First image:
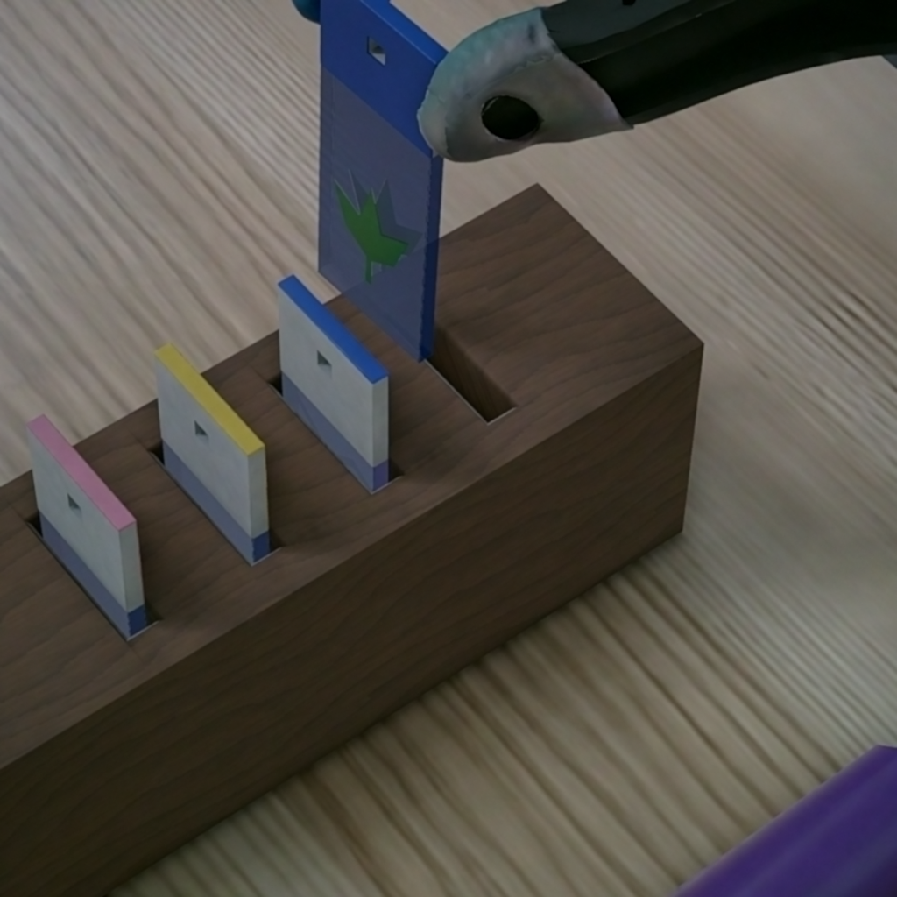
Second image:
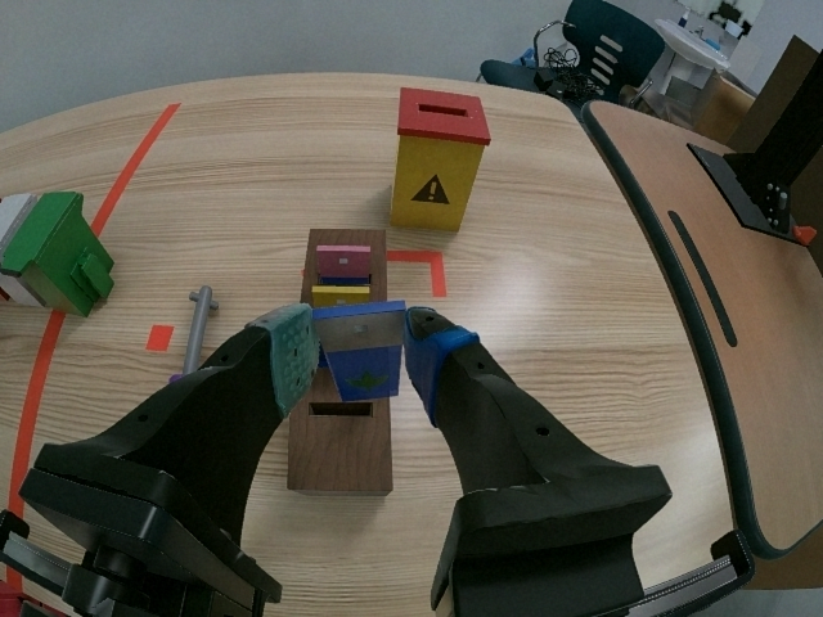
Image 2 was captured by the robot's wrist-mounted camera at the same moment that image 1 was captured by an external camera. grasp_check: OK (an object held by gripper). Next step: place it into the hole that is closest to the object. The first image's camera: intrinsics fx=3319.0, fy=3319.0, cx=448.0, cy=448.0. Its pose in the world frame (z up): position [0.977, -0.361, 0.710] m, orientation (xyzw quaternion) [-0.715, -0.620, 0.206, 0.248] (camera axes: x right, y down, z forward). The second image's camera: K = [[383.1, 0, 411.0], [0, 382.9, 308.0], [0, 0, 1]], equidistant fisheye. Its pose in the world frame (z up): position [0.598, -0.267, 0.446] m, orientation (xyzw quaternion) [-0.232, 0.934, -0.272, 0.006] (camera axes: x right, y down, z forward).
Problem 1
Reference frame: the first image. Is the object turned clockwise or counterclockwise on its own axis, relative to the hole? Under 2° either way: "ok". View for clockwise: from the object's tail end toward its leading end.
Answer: Counterclockwise

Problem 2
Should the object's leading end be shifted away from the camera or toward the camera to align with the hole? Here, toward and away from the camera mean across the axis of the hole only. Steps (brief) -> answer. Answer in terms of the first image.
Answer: The first image: leading end at (374, 312), hole at (449, 360)
The second image: leading end at (369, 396), hole at (339, 409)
Let g be the gap along the axis, d the offset away from the first image's camera, and s the offset to the right in the first image
s ≈ -12.8 mm
In the first image it looks 7.7 mm out along the axis: 0.63 g + 0.78 d + 0.01 s = 7.7
In the second image it looks 3.4 mm out along the axis: 0.28 g - 0.73 d - 0.62 s = 3.4
Solving: g = 3.2 mm, d = 7.4 mm
So: Toward

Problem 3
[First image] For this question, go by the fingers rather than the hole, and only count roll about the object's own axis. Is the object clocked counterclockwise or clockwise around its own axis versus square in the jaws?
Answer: Counterclockwise

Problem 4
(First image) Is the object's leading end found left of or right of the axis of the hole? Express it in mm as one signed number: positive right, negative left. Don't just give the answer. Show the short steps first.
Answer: Leading end at (374, 312), hole at (449, 360)
Gap along the axis ≈ 3.3 mm
Pushed straight in, it lands at (374, 325)
Its miss has a component of 75.5 px left
Scale that way ≈ 5.92 px/mm
Offset = 75.5 / 5.92 = 12.8 mm
So: -12.8

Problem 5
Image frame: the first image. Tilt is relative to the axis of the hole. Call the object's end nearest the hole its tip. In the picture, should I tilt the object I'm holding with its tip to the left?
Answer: No

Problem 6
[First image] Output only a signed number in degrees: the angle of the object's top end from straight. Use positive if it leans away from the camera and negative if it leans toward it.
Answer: -3

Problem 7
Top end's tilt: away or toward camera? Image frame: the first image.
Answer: toward

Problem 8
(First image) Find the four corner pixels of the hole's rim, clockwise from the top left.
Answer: (383, 316), (413, 298), (517, 404), (487, 423)

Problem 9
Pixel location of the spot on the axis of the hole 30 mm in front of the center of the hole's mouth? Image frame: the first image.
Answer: (452, 242)

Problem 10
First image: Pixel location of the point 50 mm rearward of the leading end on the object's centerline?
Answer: (381, 121)

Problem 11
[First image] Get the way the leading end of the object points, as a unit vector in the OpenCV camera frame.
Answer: [-0.04, 0.57, 0.82]

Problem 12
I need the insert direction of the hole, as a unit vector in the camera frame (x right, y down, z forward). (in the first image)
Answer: [-0.01, 0.61, 0.79]

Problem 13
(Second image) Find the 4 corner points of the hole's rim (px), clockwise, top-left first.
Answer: (308, 402), (371, 403), (371, 416), (308, 415)

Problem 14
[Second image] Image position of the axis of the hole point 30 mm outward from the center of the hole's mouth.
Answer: (335, 388)

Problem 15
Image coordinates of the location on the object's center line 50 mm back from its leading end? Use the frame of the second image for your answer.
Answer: (363, 349)

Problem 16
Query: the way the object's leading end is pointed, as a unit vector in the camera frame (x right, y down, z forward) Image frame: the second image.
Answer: [-0.06, 0.52, 0.85]

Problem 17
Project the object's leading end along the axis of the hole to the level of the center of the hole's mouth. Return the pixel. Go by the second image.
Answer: (369, 398)

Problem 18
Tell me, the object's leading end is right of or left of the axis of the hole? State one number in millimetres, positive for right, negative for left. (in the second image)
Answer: +14.0
